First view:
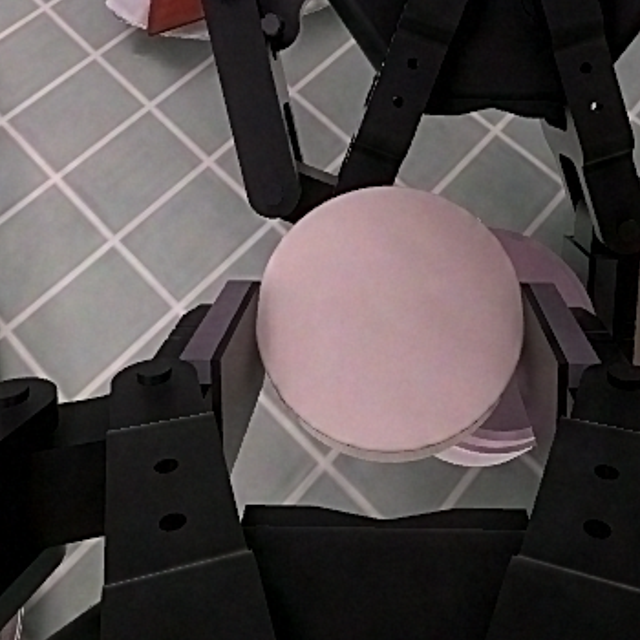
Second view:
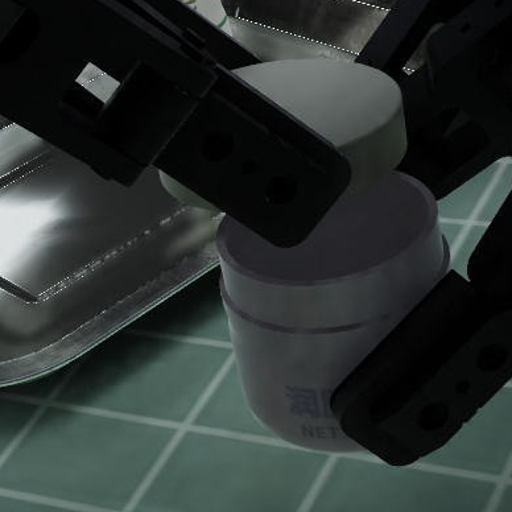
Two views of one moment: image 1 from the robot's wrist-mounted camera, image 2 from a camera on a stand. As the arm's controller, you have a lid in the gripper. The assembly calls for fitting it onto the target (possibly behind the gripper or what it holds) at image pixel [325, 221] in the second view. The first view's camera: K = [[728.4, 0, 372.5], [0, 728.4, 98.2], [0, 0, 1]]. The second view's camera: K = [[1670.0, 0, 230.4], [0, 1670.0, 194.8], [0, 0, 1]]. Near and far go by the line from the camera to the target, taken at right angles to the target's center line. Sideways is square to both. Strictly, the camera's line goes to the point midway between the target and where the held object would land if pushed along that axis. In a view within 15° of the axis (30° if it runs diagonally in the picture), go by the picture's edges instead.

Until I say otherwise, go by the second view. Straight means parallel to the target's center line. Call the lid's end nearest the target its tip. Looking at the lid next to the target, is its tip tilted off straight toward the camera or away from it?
Its tip is tilted off toward the camera.
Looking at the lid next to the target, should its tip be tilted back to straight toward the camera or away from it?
Its tip should be tilted back away from the camera.
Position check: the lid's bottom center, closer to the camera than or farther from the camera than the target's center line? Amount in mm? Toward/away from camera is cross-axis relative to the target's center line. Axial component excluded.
Farther, 21.9 mm
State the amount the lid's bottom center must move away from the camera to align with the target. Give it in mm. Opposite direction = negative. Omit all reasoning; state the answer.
-21.9
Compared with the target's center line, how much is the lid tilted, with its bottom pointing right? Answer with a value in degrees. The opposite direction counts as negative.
-3
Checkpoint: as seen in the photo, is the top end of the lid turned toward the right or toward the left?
right
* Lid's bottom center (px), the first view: [389, 322]
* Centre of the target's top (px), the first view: [494, 326]
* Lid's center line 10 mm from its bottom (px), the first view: [389, 306]
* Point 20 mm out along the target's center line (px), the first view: [512, 299]
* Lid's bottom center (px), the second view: [282, 156]
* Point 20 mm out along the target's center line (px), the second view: [309, 135]
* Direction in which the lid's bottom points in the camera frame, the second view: [0.15, 0.89, 0.44]
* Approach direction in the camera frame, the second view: [0.19, 0.84, 0.50]
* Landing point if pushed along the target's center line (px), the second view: [286, 173]
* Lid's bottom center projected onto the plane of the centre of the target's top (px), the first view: [388, 328]
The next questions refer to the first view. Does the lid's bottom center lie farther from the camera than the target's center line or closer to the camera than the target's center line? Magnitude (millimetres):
Closer, 11.0 mm
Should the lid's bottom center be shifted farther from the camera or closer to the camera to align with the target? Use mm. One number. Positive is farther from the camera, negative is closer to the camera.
11.0
